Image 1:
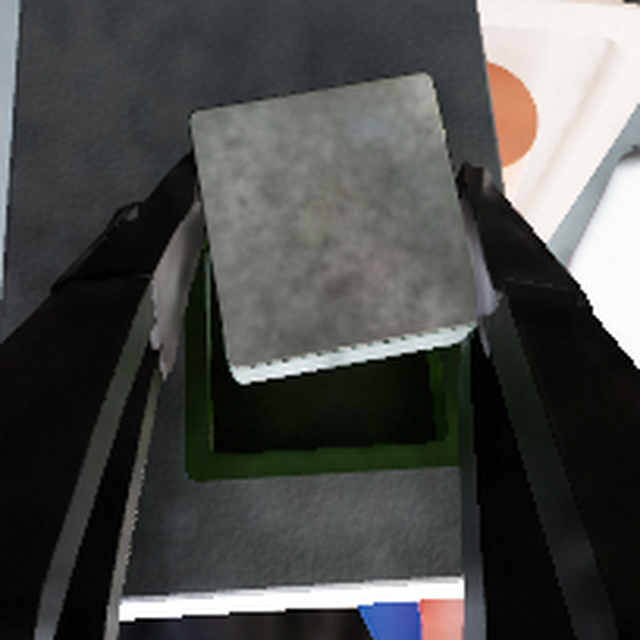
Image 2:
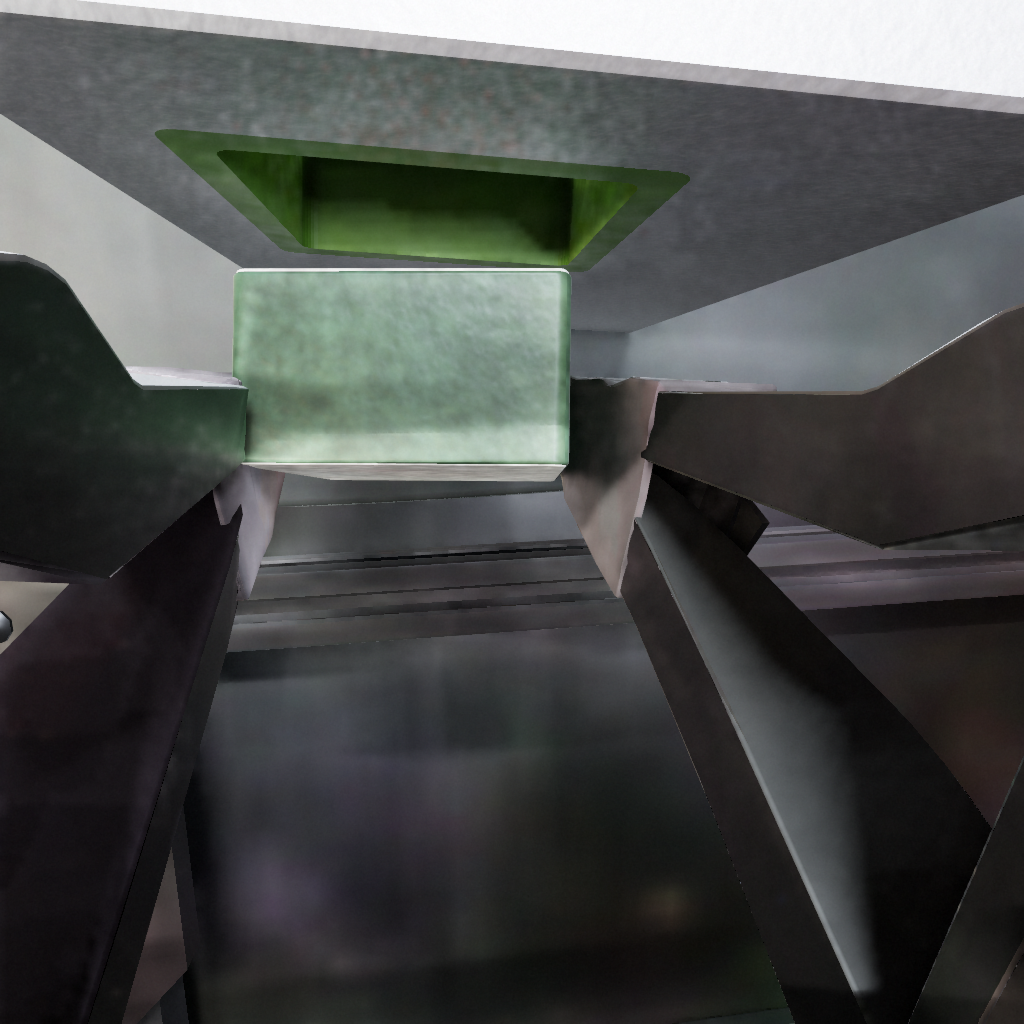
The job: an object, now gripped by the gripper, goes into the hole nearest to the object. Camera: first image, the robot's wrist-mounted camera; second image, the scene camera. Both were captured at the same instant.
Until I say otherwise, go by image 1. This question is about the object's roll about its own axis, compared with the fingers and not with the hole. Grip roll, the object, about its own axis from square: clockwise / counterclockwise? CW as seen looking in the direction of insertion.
Counterclockwise
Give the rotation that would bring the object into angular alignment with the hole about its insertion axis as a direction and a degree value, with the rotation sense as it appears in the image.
clockwise 7 deg
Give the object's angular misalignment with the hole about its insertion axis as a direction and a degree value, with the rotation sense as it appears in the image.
anticlockwise 7 deg
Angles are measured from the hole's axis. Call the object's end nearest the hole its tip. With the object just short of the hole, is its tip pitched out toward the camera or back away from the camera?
Back away from the camera
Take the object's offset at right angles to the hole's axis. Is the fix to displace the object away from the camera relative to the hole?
No
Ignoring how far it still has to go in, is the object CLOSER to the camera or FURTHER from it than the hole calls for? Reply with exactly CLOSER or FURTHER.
FURTHER
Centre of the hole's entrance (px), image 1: (322, 327)
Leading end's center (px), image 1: (328, 245)
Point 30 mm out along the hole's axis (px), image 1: (331, 263)
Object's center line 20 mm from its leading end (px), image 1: (332, 216)
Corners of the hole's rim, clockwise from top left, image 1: (204, 221), (424, 212), (449, 441), (209, 455)
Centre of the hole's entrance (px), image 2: (436, 223)
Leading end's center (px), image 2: (426, 315)
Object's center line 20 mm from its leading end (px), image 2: (425, 466)
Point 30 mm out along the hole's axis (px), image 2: (429, 482)
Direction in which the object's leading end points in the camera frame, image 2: [0.01, -1.00, 0.00]
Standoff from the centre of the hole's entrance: 9.1 mm
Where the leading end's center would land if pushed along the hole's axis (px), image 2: (428, 243)
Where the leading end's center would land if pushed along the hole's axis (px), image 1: (325, 264)
